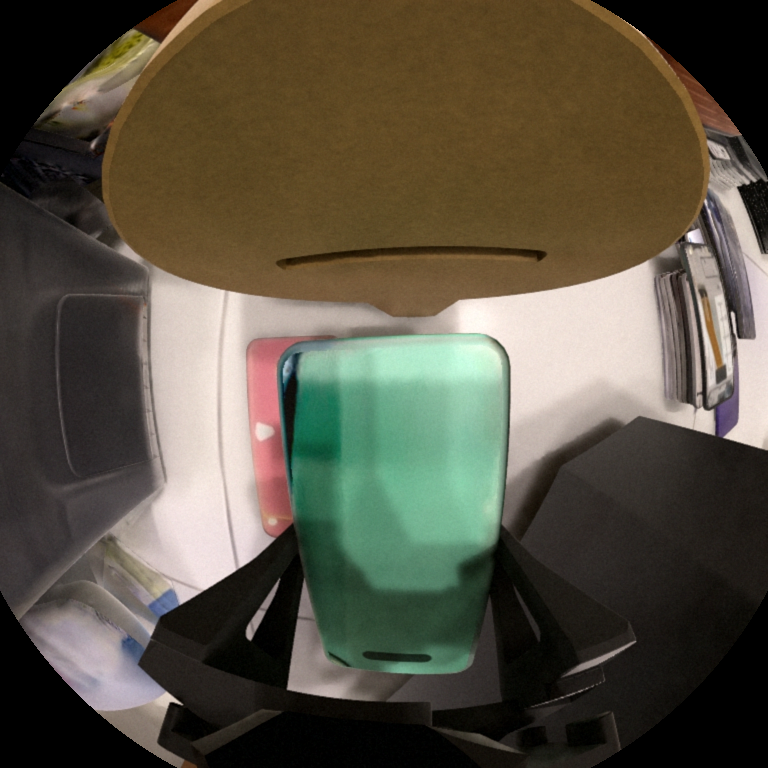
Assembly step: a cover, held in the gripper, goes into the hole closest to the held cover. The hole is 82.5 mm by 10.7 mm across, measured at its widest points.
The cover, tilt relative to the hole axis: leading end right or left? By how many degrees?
1° left
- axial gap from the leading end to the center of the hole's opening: 22.9 mm
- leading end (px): x=388, y=335

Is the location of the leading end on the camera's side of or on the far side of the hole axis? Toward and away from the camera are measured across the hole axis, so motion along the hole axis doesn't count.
far side

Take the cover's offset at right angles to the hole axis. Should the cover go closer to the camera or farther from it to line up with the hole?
Closer

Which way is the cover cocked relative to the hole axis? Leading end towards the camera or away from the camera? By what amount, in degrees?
1° towards

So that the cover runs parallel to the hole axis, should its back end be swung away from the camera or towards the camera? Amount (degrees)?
1° towards
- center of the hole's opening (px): x=411, y=253
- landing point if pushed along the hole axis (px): x=386, y=268

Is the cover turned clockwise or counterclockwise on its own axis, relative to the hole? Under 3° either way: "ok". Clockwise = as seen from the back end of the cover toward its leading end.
ok
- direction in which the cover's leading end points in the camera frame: [-0.04, -1.00, -0.09]
